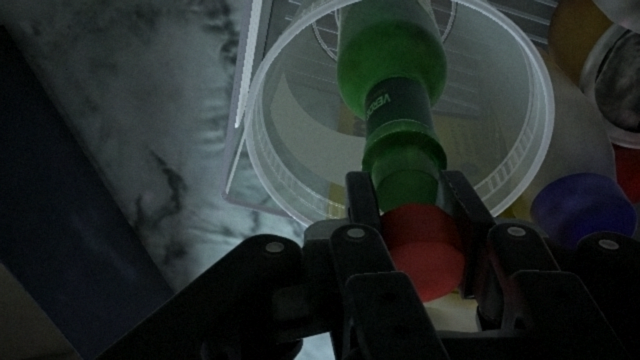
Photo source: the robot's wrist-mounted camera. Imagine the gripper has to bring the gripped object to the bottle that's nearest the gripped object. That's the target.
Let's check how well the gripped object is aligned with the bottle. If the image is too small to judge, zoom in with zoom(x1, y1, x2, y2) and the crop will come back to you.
zoom(300, 90, 530, 320)
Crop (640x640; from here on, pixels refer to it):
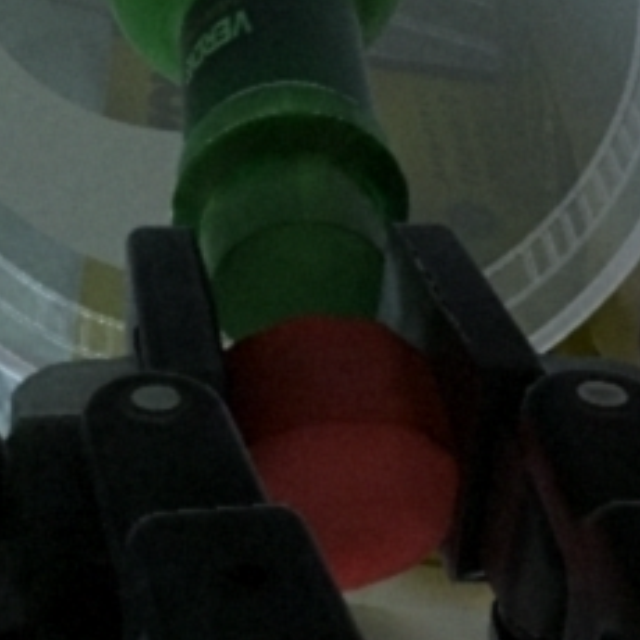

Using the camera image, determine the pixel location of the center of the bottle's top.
(300, 296)

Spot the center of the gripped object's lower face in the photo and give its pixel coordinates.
(312, 404)

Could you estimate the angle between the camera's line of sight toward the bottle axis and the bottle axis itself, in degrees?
39

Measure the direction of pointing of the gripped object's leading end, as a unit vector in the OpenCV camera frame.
[-0.03, -0.59, 0.81]

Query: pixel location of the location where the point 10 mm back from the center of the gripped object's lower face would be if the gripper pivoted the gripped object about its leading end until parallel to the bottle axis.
(321, 477)

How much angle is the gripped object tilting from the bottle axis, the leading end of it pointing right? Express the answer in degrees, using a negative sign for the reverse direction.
-5

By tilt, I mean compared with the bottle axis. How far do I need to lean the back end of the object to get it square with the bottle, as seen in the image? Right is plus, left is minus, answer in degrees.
-5°

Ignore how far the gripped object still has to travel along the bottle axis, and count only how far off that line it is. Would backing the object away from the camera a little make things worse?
No

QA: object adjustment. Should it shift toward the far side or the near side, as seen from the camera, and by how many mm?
Far side, 3.1 mm
